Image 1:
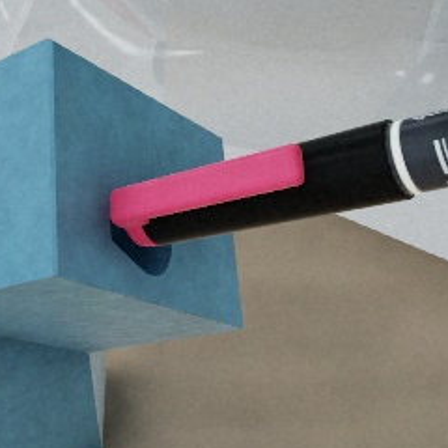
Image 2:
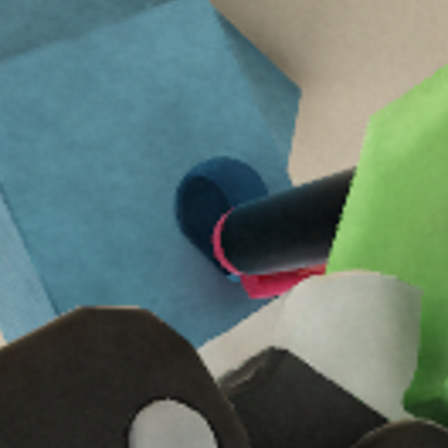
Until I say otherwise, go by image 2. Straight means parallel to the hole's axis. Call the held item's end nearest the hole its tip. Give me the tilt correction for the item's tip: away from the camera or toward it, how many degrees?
Away from the camera, 3°
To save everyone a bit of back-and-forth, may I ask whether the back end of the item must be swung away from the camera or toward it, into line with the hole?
Toward
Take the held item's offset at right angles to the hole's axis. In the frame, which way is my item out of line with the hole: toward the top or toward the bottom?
bottom
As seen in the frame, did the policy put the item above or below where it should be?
Below
